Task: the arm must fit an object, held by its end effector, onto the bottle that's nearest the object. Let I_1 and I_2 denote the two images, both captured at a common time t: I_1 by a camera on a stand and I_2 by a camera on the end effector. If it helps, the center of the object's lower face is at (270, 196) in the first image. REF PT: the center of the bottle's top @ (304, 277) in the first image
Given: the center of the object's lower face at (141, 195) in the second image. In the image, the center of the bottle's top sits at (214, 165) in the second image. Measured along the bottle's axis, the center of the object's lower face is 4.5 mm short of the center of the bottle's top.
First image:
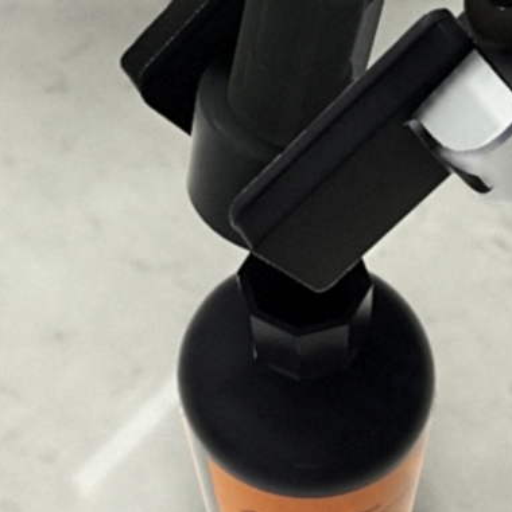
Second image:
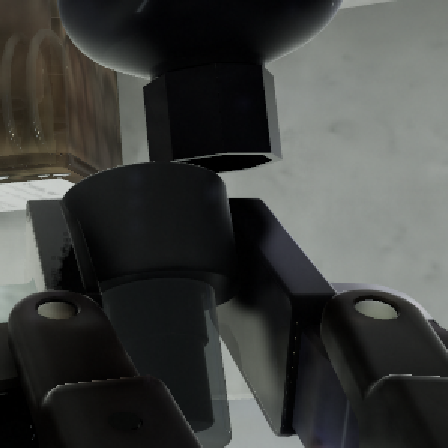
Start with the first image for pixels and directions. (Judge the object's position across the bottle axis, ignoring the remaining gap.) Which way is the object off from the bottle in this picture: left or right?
left
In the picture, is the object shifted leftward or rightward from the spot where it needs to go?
It's shifted leftward.
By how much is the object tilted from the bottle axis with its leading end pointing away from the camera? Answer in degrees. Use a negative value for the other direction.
-9
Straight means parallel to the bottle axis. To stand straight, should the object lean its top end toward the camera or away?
toward
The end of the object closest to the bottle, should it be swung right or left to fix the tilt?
It should be swung right.
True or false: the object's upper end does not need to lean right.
true
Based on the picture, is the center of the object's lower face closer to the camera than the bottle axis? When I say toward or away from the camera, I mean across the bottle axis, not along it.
no
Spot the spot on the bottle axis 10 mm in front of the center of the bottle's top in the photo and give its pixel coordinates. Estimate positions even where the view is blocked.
(303, 238)
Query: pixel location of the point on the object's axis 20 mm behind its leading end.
(295, 88)
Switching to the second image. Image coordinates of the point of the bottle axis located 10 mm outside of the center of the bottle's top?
(221, 226)
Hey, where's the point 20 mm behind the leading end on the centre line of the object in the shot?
(157, 315)
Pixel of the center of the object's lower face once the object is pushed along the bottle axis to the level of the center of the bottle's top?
(139, 167)
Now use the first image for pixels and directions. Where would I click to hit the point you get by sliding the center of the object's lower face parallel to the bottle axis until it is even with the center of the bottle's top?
(271, 214)
